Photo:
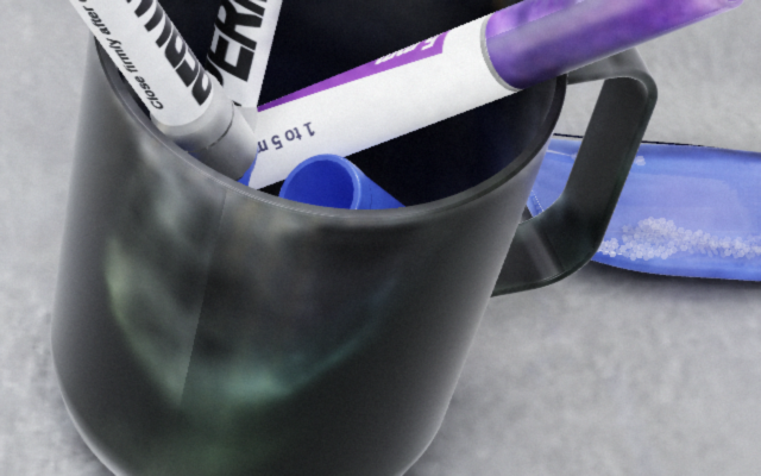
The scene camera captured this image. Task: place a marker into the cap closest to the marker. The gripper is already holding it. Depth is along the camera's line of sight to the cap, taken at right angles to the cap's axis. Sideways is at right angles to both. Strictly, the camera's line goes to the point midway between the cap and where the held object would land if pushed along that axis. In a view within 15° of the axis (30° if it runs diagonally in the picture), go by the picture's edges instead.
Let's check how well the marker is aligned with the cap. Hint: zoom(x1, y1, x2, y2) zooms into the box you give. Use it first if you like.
zoom(80, 40, 470, 430)
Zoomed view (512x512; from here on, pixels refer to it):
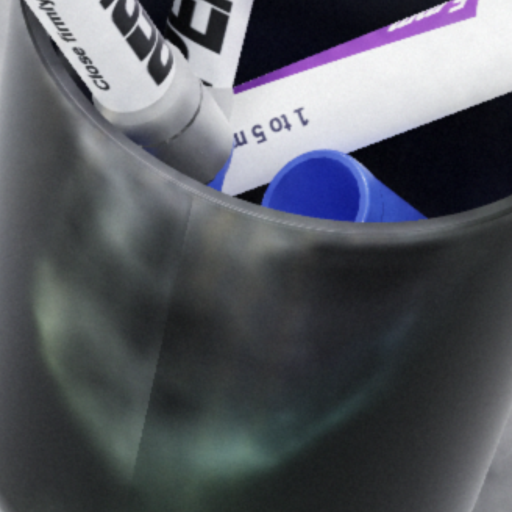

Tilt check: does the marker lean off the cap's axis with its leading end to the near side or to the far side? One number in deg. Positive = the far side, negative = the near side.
0

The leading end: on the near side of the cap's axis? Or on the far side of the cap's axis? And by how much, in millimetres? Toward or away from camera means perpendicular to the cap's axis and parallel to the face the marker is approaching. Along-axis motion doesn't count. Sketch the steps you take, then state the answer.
Leading end at (207, 178), cap at (313, 206)
Gap along the axis ≈ 23.5 mm
Pushed straight in, it lands at (291, 236)
Its miss has a component of 1.3 px to the far side
Scale that way ≈ 6.06 px/mm
Offset = 1.3 / 6.06 = 0.2 mm
Answer: far side, 0.2 mm

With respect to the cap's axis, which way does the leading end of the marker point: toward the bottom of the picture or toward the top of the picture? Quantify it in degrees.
down, 12°
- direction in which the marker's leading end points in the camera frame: [0.31, 0.48, 0.82]
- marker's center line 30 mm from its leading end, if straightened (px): (91, 97)
